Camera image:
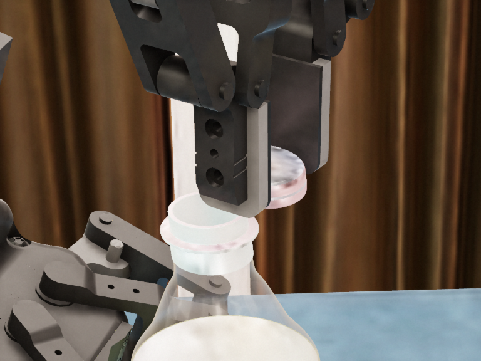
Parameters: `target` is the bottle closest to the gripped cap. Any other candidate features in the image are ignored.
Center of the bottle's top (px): (207, 208)
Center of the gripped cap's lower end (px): (261, 186)
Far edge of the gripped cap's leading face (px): (260, 164)
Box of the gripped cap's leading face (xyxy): [215, 164, 306, 209]
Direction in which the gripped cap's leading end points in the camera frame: [-0.06, 0.87, 0.49]
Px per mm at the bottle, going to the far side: 1.5
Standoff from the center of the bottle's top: 6.4 mm
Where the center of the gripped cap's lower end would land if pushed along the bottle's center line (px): (261, 204)
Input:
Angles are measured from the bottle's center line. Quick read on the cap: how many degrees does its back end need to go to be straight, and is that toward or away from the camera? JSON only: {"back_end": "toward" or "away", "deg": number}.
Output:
{"back_end": "away", "deg": 2}
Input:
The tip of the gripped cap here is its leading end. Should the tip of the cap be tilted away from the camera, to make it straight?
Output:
No
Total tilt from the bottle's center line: 5 degrees
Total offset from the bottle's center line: 17.1 mm
